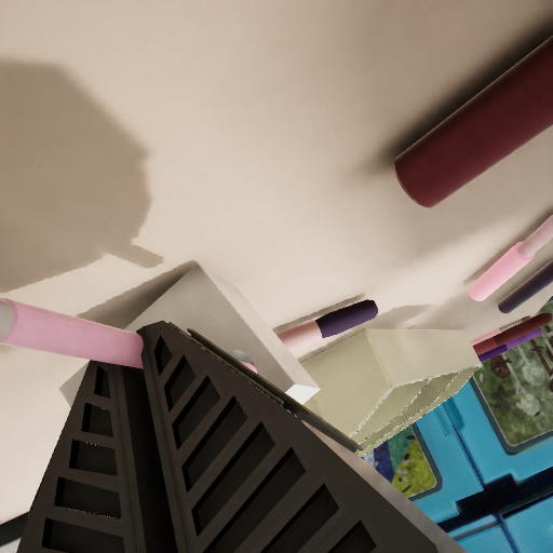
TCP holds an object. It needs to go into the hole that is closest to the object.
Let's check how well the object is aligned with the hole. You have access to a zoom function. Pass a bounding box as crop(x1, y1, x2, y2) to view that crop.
crop(210, 320, 350, 460)
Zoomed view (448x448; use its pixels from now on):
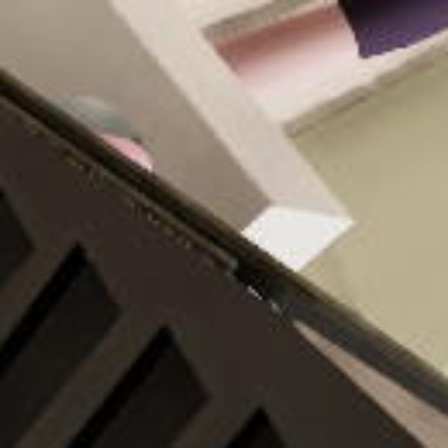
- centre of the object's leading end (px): (122, 176)
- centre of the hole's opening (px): (80, 163)
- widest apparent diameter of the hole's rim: 133 px
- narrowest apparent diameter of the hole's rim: 124 px
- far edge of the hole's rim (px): (19, 151)
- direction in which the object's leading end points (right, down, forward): [0.34, 0.24, 0.91]
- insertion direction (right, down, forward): [0.25, 0.21, 0.95]
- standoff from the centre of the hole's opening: 5.9 mm
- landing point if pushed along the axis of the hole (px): (150, 182)
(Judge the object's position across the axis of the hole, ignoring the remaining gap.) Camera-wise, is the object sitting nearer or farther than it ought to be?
nearer
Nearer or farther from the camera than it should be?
nearer
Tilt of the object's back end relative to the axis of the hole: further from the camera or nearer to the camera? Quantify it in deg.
Hard to tell from this view: probably between 22 degrees nearer and 15 degrees further. I'd look again from closer, or from another side.
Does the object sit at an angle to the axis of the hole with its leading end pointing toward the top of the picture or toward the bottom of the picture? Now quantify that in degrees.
Can't tell exactly from this view: probably between 17 degrees up and 20 degrees down. A closer look or another angle would help.
